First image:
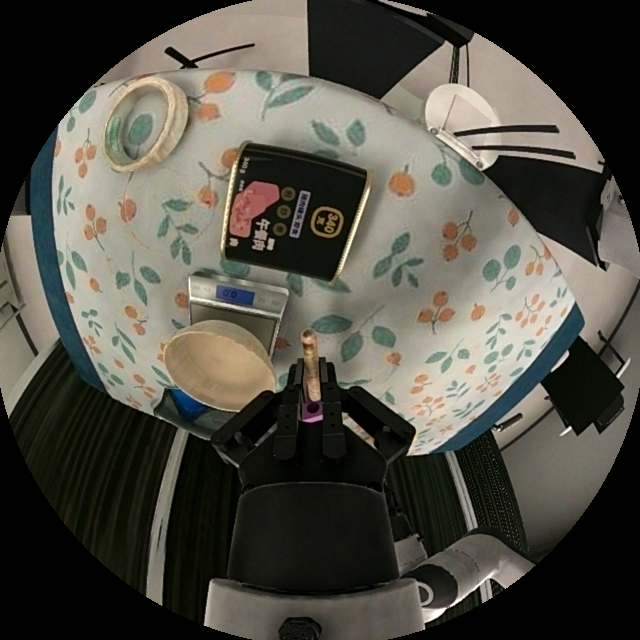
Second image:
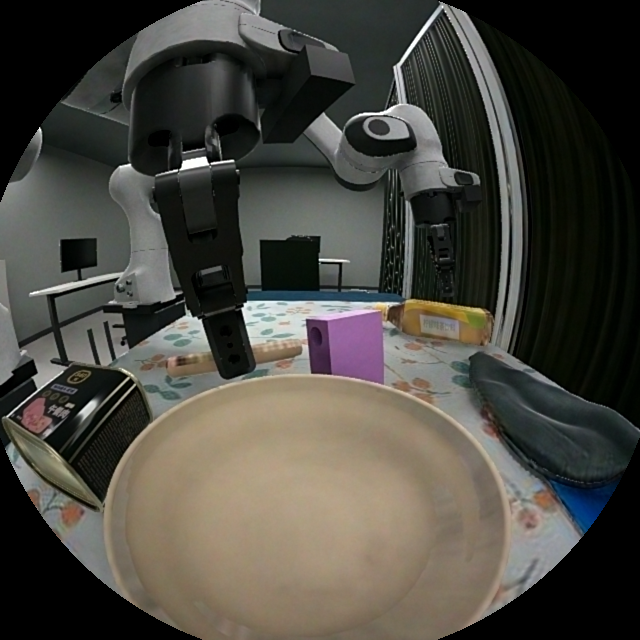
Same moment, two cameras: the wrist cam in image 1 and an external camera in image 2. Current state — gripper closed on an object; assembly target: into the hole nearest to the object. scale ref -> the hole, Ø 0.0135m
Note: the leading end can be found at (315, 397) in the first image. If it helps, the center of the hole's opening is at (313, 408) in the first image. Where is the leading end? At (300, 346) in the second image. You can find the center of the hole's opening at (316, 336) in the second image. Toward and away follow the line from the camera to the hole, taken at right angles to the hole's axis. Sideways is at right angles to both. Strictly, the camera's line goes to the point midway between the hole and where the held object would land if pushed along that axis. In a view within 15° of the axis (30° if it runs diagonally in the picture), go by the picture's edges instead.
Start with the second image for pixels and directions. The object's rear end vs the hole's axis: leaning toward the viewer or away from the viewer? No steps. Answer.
Away

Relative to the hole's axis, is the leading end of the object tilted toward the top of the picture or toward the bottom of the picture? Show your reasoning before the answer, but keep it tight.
Leading end at (300, 346)
50 mm back along its center line: (223, 359)
If it were straight, that would be at (225, 363)
The difference has a component of 3.6 px toward the top of the picture
At about 1.71 px/mm, that's 3.6 / 1.71 = 2.1 mm
Its rear end leans asin(2.1 / 50) = 2° that way, so its leading end points toward the bottom of the picture
=> Down

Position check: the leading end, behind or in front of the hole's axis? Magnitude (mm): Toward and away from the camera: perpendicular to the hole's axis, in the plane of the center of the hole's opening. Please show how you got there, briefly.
The second image: leading end at (300, 346), hole at (316, 336)
The first image: leading end at (315, 397), hole at (313, 408)
Let g be the gap along the axis, d the offset away from the second image's camera, and s the offset downward in the second image
s ≈ 3.9 mm
In the second image it looks 11.6 mm out along the axis: 0.84 g + 0.55 d - 0.01 s = 11.6
In the first image it looks 7.3 mm across the axis (right is positive): 1.0 d - 0.08 s = 7.3
Solving: g = 8.9 mm, d = 7.6 mm
=> 7.6 mm behind
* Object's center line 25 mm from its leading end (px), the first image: (314, 382)
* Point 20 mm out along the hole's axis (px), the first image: (308, 397)
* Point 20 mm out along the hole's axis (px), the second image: (289, 342)
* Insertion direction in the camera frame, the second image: [0.81, -0.14, 0.57]
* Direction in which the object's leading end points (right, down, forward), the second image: [0.90, -0.13, 0.43]
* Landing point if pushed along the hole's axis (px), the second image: (311, 343)
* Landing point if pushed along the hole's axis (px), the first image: (317, 402)
